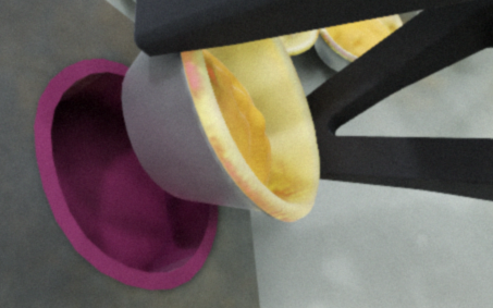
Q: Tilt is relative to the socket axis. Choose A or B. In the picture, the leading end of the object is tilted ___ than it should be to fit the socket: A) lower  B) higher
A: B
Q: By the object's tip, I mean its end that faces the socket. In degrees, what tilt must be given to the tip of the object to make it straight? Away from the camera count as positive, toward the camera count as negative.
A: +4°
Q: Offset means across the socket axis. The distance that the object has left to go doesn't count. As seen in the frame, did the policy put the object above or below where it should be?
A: Above
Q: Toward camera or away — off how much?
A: 4.7 mm away from the camera.
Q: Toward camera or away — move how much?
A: 4.7 mm toward the camera.
